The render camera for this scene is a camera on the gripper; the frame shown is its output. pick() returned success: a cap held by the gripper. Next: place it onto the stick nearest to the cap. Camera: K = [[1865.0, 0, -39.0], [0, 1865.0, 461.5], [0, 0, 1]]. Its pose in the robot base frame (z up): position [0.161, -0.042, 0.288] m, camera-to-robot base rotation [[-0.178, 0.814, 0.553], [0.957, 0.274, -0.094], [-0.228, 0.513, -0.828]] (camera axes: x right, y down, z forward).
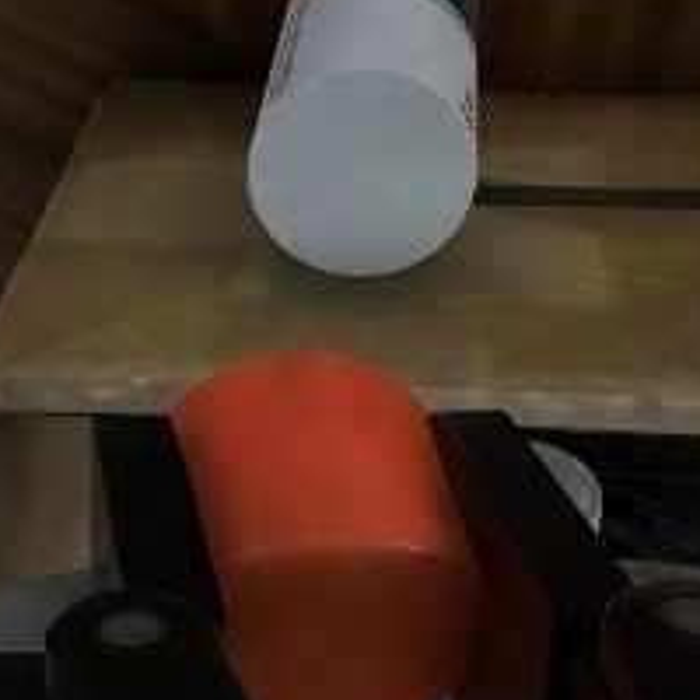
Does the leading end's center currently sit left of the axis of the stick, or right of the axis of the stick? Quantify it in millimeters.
2.8 mm left
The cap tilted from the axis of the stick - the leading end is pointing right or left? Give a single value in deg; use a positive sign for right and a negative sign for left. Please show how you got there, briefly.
Leading end at (288, 474)
20 mm back along its center line: (318, 620)
If it were straight, that would be at (268, 596)
The difference has a component of 53.0 px right
At about 12.02 px/mm, that's 53.0 / 12.02 = 4.4 mm
Its tail end leans asin(4.4 / 20) = 13° that way, so its leading end points left
So: -13
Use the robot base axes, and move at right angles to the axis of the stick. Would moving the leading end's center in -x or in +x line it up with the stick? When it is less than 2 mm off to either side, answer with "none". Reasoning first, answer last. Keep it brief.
Move right ≈ 2.8 mm, along [-0.16, 0.99, 0.00]
Move away from the camera ≈ -6.5 mm, along [0.99, 0.16, 0.00]
x: 2.8 × -0.16 + -6.5 × 0.99 = -6.9 mm
So: -x
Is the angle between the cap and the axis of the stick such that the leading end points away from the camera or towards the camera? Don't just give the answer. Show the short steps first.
Leading end at (288, 474)
20 mm back along its center line: (318, 620)
If it were straight, that would be at (268, 596)
The difference has a component of 19.7 px away from the camera
At about 9.61 px/mm, that's 19.7 / 9.61 = 2.0 mm
Its tail end leans asin(2.0 / 20) = 6° that way, so its leading end points towards the camera
So: towards
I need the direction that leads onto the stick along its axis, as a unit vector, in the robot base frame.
[0.00, 0.00, -1.00]
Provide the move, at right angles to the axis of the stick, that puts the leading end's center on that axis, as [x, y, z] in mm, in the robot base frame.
[-6.8, 1.8, 0.0]
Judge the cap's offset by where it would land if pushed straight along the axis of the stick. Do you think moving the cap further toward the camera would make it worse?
No
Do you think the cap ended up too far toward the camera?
No
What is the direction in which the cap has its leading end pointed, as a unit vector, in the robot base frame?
[-0.07, -0.23, -0.97]
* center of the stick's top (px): (360, 175)
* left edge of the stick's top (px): (246, 162)
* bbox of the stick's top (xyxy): [246, 66, 476, 277]
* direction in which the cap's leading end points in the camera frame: [0.01, -0.62, 0.79]
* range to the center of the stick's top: 22.5 cm
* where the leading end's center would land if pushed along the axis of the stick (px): (328, 222)
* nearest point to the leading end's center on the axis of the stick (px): (327, 419)
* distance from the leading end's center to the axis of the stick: 7.0 mm
